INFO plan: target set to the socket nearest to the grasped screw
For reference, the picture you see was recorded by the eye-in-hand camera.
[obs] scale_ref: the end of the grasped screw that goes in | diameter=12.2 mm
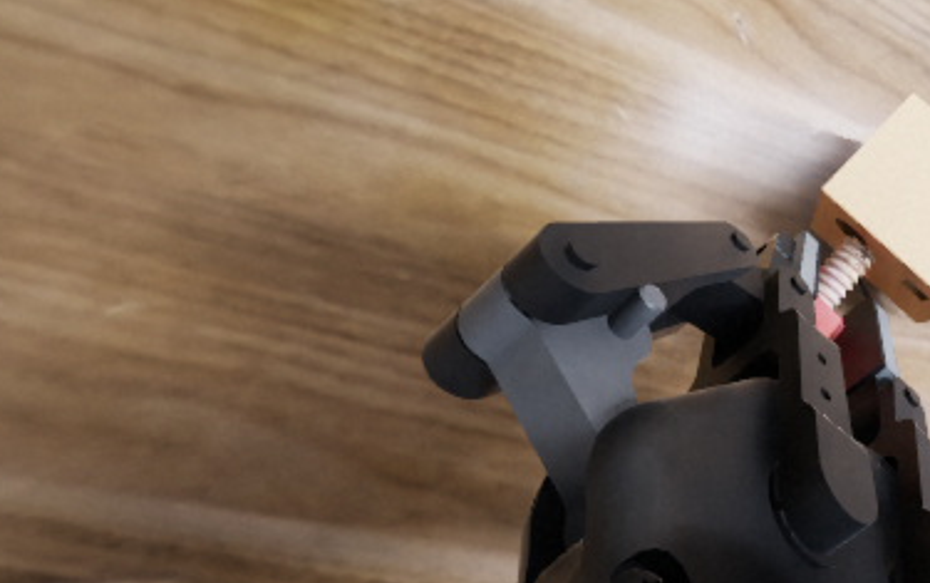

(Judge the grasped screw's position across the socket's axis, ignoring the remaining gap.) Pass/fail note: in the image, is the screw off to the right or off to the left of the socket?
Off to the right
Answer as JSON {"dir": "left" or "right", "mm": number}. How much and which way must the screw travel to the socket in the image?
{"dir": "left", "mm": 6}
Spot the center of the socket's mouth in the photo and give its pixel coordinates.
[851, 233]
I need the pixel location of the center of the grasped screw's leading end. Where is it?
[862, 247]
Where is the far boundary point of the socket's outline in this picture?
[848, 236]
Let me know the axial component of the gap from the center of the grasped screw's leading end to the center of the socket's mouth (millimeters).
1 mm
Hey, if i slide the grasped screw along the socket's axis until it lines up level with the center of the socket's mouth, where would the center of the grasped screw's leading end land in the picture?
[864, 245]
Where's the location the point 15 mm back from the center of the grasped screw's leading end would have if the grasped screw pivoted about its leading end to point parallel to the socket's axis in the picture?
[831, 283]
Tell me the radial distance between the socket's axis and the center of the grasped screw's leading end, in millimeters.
6 mm
